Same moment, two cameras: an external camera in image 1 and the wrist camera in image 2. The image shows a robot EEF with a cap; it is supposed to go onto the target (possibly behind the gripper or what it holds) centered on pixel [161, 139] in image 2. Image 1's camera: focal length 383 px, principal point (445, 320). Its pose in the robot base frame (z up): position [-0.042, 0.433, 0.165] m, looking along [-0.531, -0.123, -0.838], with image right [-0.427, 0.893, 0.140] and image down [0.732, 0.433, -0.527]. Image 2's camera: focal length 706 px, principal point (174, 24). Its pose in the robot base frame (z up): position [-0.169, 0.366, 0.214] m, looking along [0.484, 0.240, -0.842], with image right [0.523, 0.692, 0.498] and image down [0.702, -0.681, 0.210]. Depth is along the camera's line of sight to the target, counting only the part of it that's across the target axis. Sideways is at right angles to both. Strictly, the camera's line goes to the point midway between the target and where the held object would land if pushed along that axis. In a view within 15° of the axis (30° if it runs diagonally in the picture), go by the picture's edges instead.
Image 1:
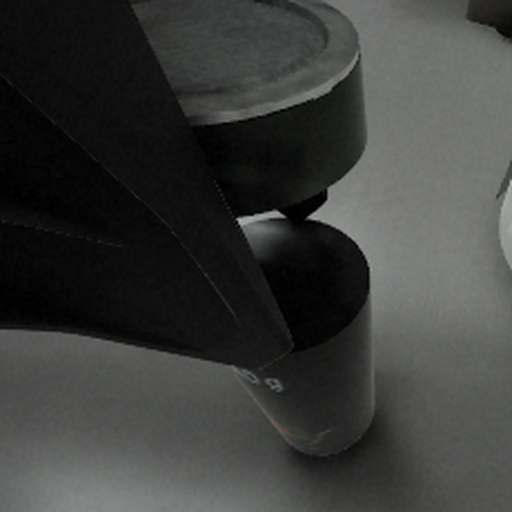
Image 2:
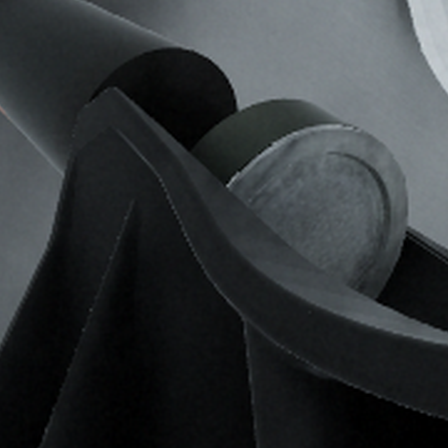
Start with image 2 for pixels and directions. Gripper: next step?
Tilt the cap's tail end 3.6° toward the top of the picture, pivoting on its leading end. Then slide it straight on.
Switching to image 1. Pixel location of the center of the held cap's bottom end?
(233, 131)
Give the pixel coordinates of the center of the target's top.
(282, 278)
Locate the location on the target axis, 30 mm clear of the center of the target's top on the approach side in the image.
(243, 166)
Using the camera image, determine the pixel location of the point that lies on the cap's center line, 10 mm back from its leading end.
(205, 57)
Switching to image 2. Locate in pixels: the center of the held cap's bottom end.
(264, 210)
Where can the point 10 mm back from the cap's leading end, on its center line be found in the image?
(299, 240)
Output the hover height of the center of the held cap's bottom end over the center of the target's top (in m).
0.036 m
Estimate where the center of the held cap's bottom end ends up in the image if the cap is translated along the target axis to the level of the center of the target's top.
(162, 137)
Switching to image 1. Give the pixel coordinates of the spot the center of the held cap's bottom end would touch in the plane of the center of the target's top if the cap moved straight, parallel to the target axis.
(284, 278)
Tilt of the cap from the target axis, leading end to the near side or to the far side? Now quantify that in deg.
near side, 3.6°
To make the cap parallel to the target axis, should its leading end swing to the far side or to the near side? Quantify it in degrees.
far side, 3.6°
